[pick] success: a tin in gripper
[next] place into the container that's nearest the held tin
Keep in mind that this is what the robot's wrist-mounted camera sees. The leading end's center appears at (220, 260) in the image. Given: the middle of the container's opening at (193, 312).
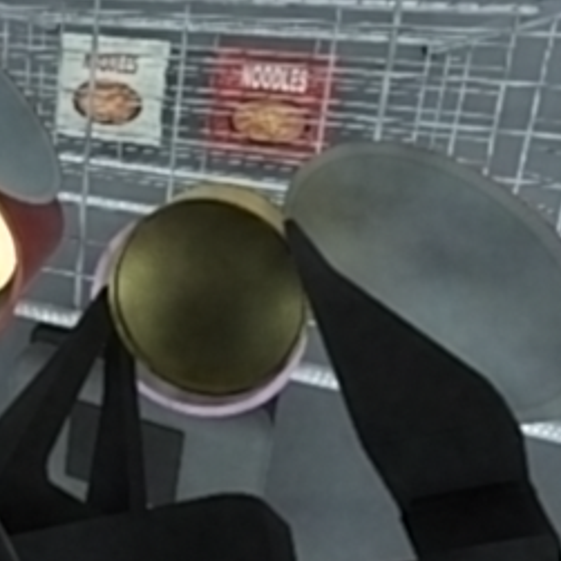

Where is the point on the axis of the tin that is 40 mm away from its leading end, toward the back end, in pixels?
(204, 298)

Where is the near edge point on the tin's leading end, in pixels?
(246, 187)

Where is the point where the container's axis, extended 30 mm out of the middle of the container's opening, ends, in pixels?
(179, 350)

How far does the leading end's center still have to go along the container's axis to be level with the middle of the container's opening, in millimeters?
10 mm

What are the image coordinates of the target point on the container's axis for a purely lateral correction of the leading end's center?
(189, 324)

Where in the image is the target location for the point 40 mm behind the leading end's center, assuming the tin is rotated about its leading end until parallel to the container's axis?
(204, 307)

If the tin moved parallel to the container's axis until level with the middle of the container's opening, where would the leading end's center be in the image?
(223, 251)

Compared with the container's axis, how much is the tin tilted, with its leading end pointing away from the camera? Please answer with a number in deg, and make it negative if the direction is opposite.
4

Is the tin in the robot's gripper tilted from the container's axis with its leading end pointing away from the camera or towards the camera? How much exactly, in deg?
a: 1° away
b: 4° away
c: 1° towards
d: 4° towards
b

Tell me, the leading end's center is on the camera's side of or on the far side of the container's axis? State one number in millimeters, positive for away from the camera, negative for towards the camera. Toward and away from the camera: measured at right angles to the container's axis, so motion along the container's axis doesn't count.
-31

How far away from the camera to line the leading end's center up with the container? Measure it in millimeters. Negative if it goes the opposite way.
31

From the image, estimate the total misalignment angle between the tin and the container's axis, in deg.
4°
